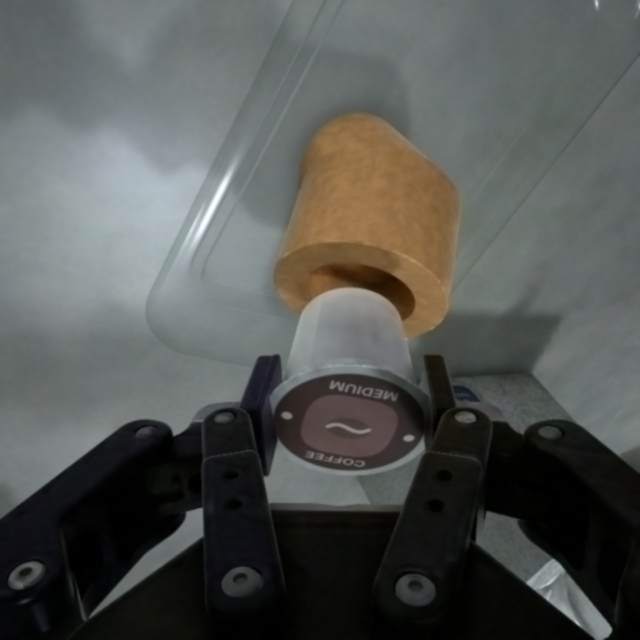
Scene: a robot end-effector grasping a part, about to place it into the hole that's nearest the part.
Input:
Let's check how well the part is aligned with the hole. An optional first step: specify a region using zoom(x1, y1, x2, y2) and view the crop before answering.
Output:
zoom(210, 270, 470, 530)
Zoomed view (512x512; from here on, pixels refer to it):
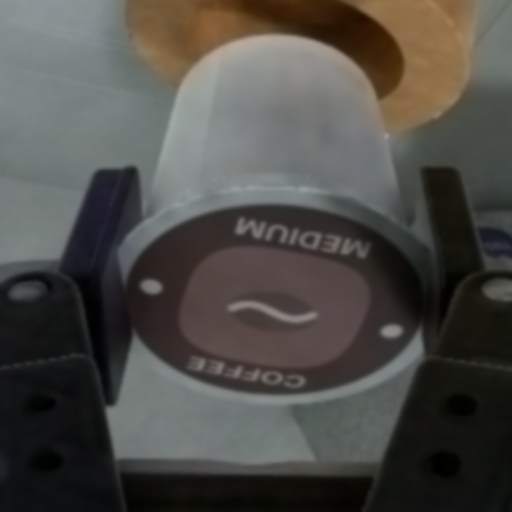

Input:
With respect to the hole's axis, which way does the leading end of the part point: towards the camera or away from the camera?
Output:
away

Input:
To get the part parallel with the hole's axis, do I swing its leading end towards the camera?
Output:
yes

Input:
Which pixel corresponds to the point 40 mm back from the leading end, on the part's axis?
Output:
[273, 288]

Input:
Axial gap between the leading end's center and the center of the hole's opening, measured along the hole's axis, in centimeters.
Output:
1.3 cm

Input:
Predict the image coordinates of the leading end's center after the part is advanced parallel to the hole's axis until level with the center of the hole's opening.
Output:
[290, 52]

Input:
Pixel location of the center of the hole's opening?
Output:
[292, 53]

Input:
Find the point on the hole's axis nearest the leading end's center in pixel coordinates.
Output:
[278, 114]

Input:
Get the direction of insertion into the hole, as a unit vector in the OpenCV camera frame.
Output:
[0.22, -0.85, 0.48]

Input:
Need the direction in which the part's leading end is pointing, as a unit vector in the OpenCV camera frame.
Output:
[0.05, -0.65, 0.75]
